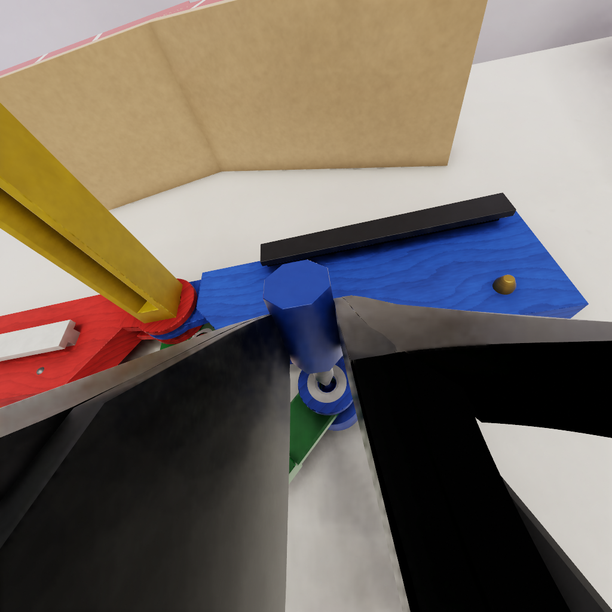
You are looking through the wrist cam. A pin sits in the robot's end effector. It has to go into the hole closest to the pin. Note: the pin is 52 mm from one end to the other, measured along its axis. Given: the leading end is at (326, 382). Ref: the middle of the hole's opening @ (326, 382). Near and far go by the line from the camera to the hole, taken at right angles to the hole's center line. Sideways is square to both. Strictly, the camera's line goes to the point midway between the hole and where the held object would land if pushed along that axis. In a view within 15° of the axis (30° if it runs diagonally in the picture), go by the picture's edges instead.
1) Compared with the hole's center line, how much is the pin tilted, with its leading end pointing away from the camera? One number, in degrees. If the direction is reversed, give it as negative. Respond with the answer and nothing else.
-9
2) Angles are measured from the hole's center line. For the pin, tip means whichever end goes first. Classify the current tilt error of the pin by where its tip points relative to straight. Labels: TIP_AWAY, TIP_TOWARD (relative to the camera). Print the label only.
TIP_TOWARD
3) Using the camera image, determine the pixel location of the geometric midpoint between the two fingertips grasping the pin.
(302, 293)
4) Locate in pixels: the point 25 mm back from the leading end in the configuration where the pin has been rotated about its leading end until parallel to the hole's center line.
(314, 359)
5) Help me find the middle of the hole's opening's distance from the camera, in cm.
11.3 cm
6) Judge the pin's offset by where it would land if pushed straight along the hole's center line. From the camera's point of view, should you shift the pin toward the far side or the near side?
The far side
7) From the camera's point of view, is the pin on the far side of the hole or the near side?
The near side
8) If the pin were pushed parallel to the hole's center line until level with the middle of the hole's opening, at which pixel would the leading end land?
(328, 387)
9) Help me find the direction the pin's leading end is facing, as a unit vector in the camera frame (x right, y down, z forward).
[0.19, 0.66, 0.72]
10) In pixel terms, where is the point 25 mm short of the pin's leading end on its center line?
(315, 346)
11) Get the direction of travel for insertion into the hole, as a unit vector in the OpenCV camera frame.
[0.20, 0.52, 0.83]
